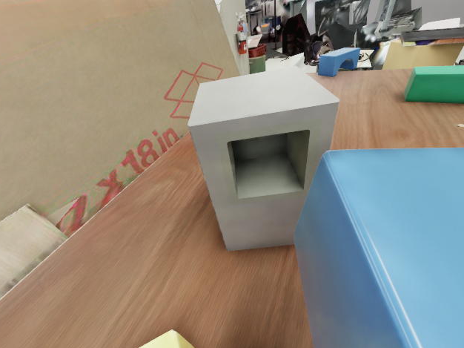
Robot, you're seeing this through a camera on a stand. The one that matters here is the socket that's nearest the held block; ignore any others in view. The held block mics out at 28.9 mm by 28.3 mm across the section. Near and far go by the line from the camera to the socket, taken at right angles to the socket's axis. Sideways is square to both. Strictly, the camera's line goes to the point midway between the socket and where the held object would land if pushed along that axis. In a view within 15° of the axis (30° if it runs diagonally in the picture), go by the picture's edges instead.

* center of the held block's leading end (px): [372, 201]
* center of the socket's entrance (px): [268, 168]
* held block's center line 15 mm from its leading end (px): [414, 277]
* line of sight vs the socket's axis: 39 degrees
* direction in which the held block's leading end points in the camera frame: [0.05, -0.72, 0.69]
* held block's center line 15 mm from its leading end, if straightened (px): [429, 273]
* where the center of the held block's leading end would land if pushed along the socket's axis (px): [313, 125]
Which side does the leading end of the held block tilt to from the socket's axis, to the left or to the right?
right
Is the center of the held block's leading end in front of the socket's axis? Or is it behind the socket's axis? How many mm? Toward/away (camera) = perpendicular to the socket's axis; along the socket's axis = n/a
9.1 mm in front
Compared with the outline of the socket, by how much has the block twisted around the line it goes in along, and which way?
Clockwise, 6°.
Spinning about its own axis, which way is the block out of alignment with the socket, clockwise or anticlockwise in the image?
It's out clockwise.
